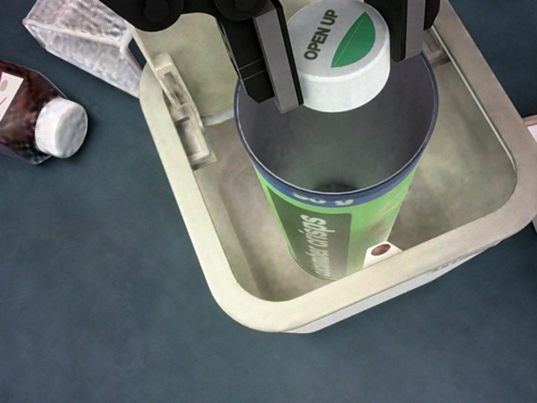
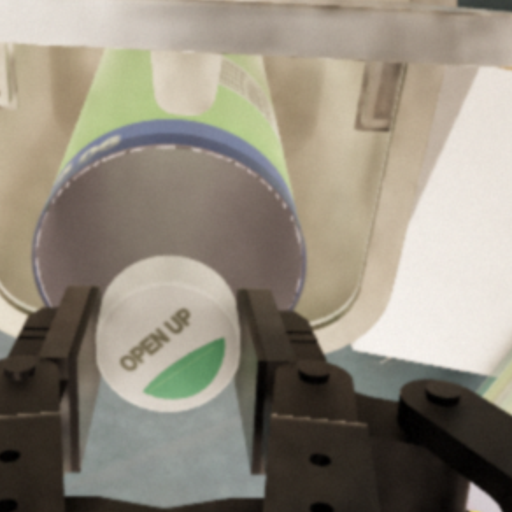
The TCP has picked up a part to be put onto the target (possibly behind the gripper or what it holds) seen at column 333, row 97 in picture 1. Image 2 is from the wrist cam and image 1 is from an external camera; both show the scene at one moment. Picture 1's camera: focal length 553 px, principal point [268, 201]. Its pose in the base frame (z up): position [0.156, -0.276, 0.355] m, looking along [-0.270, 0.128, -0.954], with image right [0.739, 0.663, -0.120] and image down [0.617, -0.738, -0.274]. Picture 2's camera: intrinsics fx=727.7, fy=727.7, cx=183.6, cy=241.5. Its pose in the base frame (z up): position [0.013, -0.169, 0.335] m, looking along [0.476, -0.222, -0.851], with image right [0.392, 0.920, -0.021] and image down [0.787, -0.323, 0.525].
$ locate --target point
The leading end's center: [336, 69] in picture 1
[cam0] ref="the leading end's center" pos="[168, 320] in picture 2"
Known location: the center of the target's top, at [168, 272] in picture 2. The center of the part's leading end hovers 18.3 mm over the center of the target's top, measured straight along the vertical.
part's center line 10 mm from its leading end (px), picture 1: [333, 46]
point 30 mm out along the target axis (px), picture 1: [333, 48]
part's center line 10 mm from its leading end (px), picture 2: [168, 341]
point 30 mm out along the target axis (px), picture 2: [163, 352]
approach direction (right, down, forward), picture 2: [0.02, -0.52, 0.85]
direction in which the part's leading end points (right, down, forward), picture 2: [-0.01, -0.34, 0.94]
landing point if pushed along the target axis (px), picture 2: [171, 273]
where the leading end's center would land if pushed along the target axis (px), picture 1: [336, 97]
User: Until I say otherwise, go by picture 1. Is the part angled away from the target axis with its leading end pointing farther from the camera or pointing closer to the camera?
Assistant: closer
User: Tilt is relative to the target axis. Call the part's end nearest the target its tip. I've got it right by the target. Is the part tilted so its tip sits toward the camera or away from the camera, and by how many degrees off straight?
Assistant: Tip toward the camera, 11°
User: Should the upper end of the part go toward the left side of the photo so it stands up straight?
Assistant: No
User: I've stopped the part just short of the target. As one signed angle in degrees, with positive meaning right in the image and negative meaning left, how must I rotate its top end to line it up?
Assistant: 4°
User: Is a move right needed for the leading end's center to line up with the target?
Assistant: no
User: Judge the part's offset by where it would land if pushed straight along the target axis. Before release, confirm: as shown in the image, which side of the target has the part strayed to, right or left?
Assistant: Right
